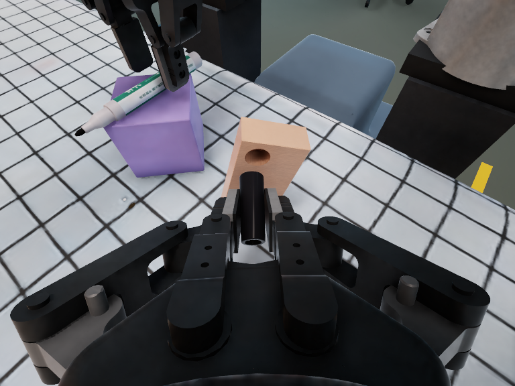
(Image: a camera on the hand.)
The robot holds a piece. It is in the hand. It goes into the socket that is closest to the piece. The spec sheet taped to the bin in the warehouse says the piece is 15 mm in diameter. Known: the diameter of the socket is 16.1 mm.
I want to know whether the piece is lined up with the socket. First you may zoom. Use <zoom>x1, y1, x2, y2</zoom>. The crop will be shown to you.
<zoom>200, 110, 330, 240</zoom>
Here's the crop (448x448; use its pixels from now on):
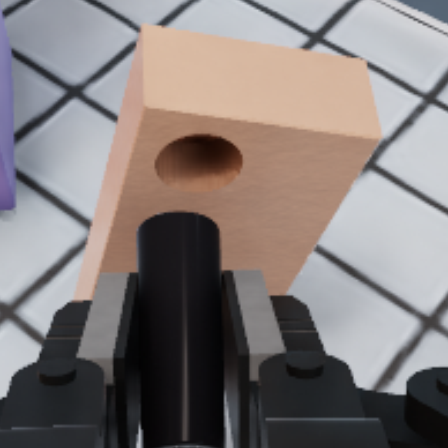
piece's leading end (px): [178, 232]
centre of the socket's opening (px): [198, 164]
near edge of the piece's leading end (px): [176, 209]
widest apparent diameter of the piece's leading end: 84 px
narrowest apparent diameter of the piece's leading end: 44 px
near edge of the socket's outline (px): [197, 134]
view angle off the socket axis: 49.2°
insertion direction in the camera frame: [-0.05, -0.84, 0.54]
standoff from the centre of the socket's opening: 12.0 mm
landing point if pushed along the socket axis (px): [175, 180]
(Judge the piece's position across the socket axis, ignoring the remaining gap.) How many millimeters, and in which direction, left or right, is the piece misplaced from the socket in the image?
4.5 mm, left
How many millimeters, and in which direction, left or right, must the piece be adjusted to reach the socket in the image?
4.5 mm, right
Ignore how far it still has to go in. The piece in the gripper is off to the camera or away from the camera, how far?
Away from the camera, 4.1 mm.
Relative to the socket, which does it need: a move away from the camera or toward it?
toward
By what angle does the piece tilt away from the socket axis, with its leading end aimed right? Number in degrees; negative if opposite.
1.4
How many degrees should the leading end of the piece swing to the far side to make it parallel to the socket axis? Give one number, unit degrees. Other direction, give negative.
5.2
